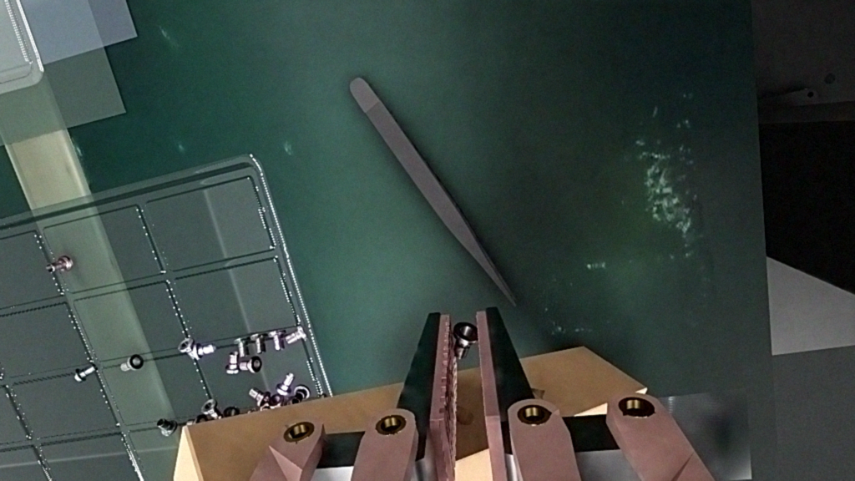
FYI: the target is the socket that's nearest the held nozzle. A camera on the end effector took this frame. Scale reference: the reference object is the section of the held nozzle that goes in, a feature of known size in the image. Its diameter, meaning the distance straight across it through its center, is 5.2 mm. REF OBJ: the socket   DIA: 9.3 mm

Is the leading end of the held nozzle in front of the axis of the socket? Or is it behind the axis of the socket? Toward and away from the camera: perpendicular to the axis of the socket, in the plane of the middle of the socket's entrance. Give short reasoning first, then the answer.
Leading end at (459, 353), socket at (461, 415)
Gap along the axis ≈ 18.2 mm
Pushed straight in, it lands at (443, 398)
Its miss has a component of 8.2 px away from the viewer
Scale that way ≈ 1.69 px/mm
Offset = 8.2 / 1.69 = 4.9 mm
Answer: Behind
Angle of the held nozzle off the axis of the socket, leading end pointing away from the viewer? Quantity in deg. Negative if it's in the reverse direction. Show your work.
If it were straight, the held nozzle would be seen about 63° from end-on
It's seen about 48° from end-on
Its tail end leans 63 - 48 = 15° toward the viewer, so its leading end points away from the viewer
Answer: 15
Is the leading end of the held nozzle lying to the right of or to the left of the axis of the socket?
Left
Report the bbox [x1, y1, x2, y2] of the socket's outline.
[448, 405, 474, 425]
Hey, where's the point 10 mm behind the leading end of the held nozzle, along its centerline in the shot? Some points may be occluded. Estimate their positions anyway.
(467, 331)
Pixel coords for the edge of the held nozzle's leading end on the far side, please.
(461, 348)
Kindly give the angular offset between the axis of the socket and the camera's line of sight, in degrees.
56°
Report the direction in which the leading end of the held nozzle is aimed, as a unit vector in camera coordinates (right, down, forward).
[-0.22, 0.84, 0.50]
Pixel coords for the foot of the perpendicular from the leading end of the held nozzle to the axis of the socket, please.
(478, 369)
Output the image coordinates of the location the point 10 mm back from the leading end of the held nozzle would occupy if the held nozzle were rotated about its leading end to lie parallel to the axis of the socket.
(468, 328)
